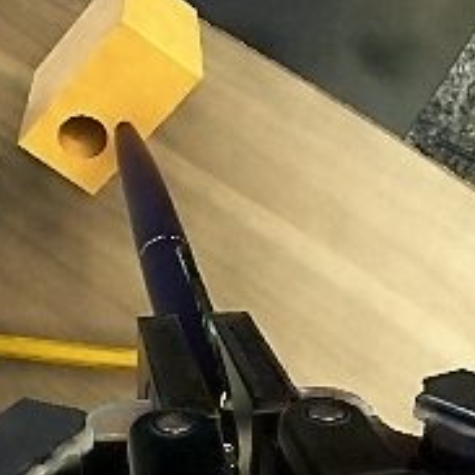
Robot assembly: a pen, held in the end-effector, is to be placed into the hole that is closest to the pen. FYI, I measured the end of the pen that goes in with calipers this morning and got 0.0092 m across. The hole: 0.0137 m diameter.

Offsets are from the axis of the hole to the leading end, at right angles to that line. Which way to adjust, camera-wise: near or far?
Far.

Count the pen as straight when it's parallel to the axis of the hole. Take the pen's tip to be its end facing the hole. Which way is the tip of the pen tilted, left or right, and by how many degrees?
Left, 8 degrees

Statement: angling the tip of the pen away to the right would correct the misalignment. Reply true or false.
true

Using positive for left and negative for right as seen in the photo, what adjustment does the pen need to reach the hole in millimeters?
+10.9 mm

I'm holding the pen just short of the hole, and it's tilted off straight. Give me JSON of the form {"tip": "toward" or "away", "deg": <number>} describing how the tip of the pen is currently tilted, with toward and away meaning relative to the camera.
{"tip": "away", "deg": 8}

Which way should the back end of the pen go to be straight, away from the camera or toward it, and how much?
Away from the camera, 8 degrees.

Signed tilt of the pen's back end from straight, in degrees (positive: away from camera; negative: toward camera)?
-8°
